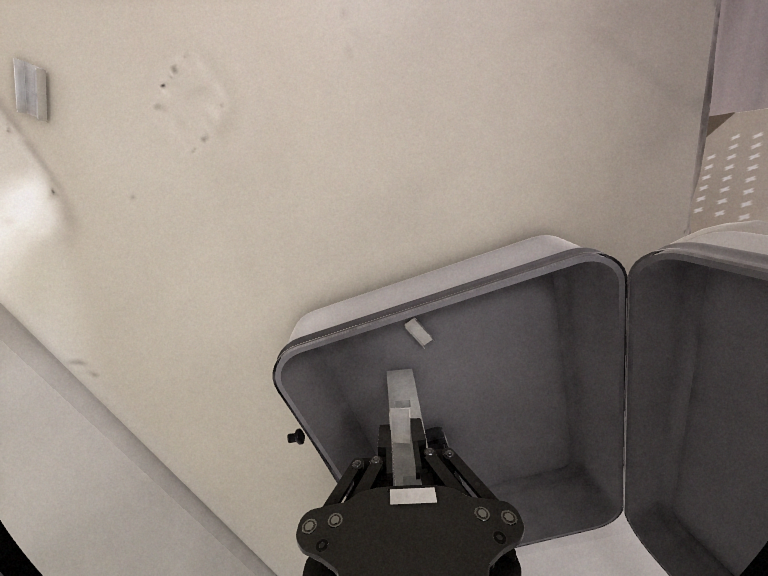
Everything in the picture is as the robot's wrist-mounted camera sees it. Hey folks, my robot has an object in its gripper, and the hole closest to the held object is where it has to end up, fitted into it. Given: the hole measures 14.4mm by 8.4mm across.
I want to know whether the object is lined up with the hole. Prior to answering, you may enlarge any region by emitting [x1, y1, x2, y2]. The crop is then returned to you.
[350, 400, 460, 510]
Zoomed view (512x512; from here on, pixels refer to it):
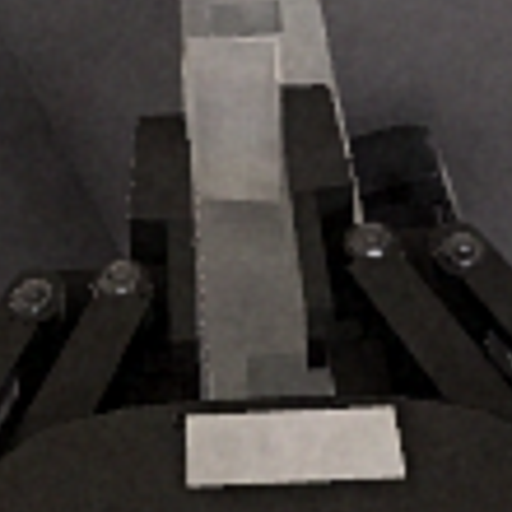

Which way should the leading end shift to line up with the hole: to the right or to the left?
right

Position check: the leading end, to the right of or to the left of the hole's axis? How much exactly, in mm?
6.2 mm left

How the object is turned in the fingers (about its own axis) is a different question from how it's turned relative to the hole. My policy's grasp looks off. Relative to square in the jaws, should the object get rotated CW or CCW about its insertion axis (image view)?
CCW

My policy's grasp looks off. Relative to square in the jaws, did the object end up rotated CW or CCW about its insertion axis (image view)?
CW

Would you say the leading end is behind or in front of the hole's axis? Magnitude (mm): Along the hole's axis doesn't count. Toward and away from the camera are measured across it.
3.3 mm behind

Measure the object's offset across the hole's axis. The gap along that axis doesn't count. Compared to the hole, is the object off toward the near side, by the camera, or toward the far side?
Toward the far side, 3.3 mm.

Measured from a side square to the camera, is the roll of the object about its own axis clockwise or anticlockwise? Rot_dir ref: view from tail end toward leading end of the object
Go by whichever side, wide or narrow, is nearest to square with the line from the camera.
clockwise

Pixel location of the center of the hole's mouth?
(293,380)

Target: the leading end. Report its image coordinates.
(240,217)

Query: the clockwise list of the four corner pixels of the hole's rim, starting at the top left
(242,356), (337,347), (346,405), (248,414)

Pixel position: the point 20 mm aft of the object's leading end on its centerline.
(235,118)

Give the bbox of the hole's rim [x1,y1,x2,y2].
[242, 347, 346, 414]

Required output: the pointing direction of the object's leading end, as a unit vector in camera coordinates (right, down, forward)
[0.06, 0.90, 0.43]

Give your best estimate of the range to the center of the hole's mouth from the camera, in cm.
24.3 cm

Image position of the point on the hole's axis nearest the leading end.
(286,238)

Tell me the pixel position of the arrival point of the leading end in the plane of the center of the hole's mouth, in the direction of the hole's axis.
(251,359)

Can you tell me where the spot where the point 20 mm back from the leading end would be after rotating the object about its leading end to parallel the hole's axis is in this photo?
(233,118)

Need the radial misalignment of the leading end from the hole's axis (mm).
7.0
